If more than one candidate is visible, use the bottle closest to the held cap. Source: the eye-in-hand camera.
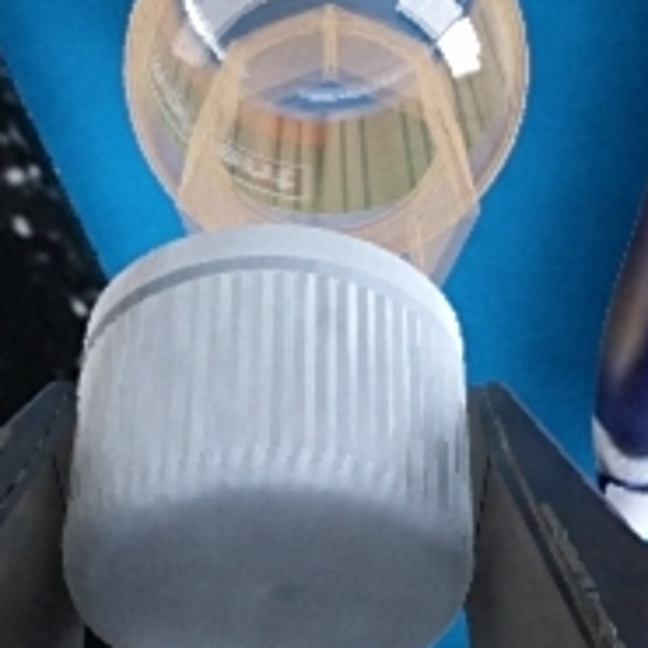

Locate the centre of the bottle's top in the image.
(327, 209)

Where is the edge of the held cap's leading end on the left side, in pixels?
(86, 349)

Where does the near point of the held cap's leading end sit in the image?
(274, 223)

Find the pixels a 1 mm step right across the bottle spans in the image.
11.3

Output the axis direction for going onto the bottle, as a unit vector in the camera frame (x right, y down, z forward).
[0.02, -0.34, 0.94]

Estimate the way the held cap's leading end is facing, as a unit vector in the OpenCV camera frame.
[0.02, -0.69, 0.72]

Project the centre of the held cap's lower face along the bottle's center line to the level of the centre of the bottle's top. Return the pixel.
(275, 304)

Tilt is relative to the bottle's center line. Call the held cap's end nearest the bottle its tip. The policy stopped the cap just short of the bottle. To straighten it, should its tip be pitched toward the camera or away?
Its tip should be pitched away from the camera.

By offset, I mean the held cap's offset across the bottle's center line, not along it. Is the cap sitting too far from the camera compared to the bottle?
Yes

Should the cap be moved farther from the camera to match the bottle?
No
